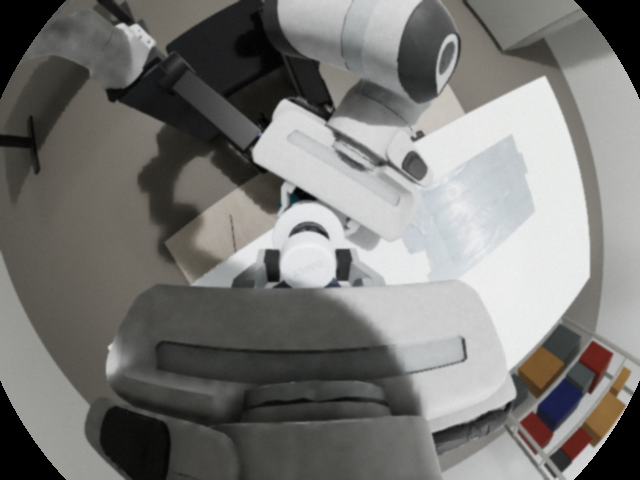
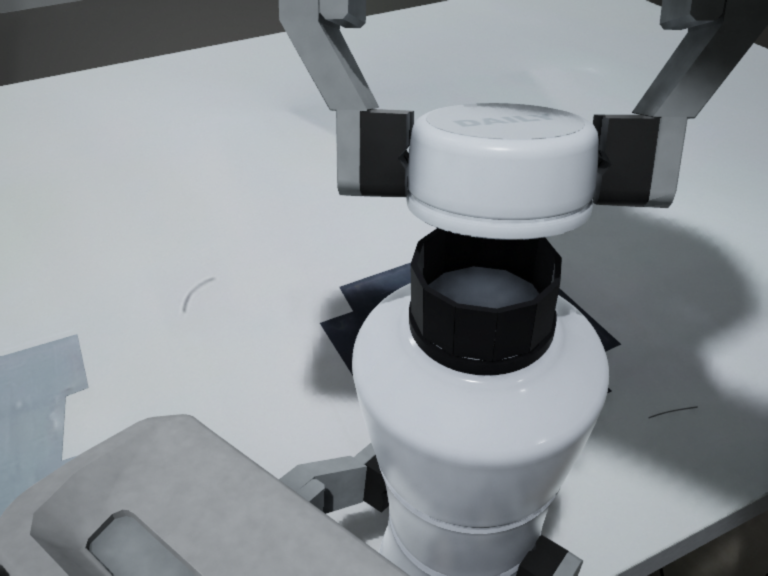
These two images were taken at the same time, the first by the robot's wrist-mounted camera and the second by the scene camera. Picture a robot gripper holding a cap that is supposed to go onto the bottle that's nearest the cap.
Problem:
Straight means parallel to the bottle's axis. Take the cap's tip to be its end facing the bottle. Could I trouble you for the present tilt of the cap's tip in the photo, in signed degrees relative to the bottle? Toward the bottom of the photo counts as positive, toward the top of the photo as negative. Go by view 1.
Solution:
-14°

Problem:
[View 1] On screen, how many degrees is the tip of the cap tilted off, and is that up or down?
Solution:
14°, up

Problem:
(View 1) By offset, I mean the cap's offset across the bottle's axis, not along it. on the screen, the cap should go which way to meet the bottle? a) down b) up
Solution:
b

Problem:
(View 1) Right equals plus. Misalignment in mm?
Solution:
-2 mm
